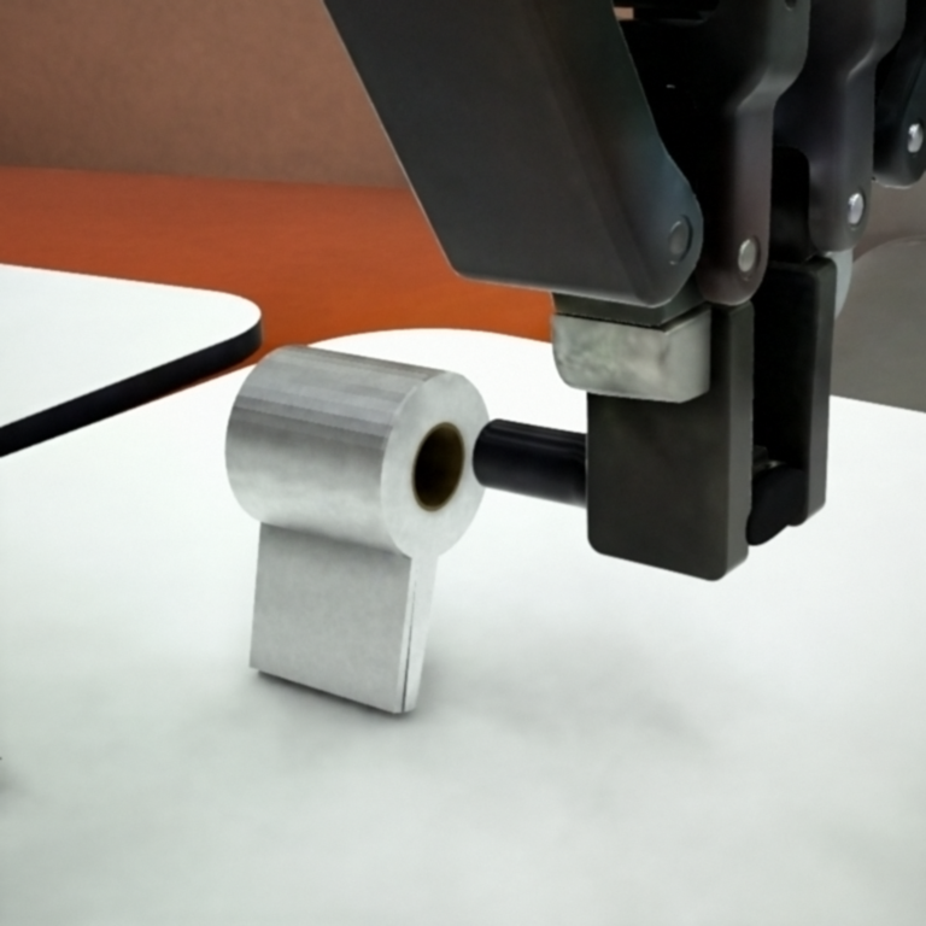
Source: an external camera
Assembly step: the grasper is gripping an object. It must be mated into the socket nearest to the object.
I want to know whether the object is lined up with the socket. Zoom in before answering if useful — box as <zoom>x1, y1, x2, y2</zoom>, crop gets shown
<zoom>340, 330, 600, 590</zoom>
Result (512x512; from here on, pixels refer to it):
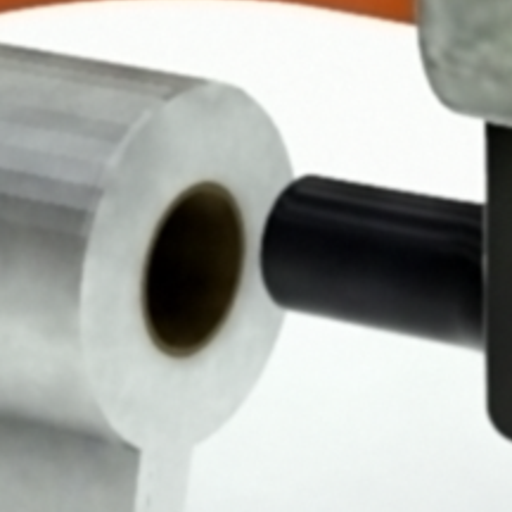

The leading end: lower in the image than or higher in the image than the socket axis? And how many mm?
higher, 3.8 mm

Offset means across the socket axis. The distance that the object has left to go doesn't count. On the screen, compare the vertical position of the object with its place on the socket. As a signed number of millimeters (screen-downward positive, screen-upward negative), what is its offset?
-3.8 mm

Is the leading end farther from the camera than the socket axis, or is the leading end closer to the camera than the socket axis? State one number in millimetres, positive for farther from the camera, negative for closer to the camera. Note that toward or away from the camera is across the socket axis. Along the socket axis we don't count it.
-3.7

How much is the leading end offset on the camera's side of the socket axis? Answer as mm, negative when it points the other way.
+3.7

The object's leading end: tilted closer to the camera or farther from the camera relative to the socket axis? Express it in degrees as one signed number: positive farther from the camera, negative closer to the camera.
+1

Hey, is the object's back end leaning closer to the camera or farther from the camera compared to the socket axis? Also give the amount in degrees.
closer, 1°
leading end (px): [297, 241]
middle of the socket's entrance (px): [194, 269]
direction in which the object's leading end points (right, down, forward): [-0.81, -0.16, 0.56]
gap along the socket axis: 11.3 mm
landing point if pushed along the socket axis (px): [178, 217]
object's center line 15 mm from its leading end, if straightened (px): [464, 275]
